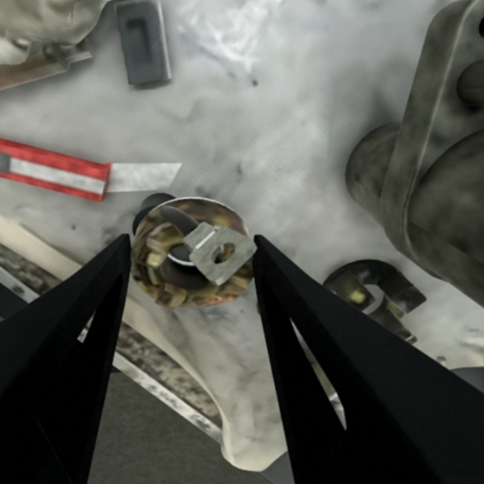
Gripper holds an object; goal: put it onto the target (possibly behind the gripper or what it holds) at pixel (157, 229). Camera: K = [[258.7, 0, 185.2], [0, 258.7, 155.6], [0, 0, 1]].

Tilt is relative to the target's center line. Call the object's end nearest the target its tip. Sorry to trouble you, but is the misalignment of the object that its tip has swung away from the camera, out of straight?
No
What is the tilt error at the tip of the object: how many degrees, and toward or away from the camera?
12.9° toward the camera
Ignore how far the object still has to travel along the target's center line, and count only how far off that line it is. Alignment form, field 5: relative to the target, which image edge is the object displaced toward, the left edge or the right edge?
Right edge
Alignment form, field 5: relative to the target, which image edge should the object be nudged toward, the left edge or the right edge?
Left edge
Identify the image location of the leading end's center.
(192, 241)
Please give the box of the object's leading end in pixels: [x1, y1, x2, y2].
[137, 197, 247, 278]
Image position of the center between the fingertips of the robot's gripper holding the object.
(191, 245)
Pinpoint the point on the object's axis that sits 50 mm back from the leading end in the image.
(193, 364)
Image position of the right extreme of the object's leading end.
(246, 246)
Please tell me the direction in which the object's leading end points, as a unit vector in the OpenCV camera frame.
[0.01, -0.45, 0.89]
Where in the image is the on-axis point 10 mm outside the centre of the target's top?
(155, 240)
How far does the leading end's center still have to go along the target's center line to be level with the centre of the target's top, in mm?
8.3 mm
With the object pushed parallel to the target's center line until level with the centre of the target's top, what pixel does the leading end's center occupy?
(192, 232)
